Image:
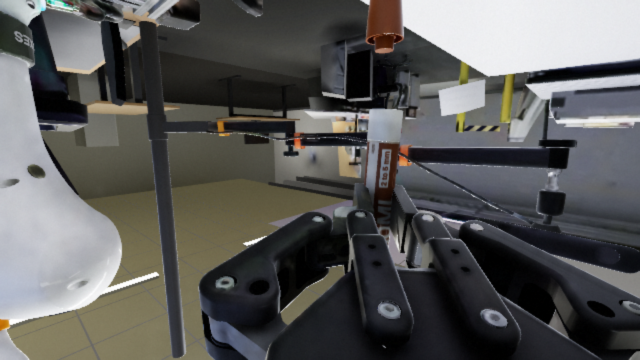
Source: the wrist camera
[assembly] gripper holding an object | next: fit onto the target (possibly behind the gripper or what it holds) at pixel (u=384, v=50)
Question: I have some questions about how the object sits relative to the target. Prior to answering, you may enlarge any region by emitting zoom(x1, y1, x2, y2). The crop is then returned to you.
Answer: zoom(310, 30, 460, 180)
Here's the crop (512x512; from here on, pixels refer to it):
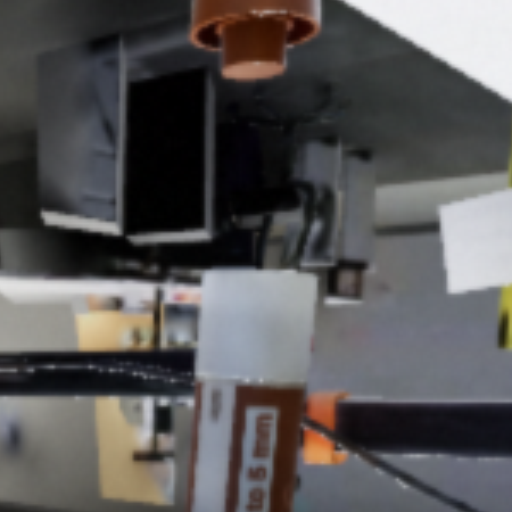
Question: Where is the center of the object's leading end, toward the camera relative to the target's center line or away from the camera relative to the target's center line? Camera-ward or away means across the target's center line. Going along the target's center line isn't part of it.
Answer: Away
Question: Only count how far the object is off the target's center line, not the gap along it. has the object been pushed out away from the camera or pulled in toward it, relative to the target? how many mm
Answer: pushed out away from the camera, 7.5 mm
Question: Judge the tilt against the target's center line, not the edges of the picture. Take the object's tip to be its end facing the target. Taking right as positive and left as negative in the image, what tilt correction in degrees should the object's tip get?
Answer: -4°
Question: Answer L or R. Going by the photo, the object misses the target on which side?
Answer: R
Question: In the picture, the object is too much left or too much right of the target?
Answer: Too much right
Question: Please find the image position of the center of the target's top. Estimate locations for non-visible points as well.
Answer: (253, 70)
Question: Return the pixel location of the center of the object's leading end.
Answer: (260, 272)
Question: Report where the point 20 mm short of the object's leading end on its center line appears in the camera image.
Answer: (248, 399)
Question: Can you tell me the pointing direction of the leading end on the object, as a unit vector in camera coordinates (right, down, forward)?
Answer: [0.05, -0.98, -0.19]
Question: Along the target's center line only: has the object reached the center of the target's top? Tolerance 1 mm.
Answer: No
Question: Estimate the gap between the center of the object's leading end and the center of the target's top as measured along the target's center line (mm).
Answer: 28.5 mm
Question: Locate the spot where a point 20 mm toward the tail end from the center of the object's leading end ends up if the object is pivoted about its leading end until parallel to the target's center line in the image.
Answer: (256, 399)
